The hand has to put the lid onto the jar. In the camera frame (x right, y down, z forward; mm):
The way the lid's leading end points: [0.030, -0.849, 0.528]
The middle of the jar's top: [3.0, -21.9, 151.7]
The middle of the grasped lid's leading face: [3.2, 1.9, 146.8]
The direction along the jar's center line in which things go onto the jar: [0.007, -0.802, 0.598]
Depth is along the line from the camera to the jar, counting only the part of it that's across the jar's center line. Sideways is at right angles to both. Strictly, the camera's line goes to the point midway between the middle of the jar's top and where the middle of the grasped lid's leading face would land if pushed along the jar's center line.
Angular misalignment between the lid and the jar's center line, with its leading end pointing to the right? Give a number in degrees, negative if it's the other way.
+1
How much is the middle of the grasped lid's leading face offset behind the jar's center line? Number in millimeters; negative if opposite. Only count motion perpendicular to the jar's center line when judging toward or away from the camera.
+10.3
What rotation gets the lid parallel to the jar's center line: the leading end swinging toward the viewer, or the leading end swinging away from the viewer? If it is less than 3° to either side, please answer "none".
Away
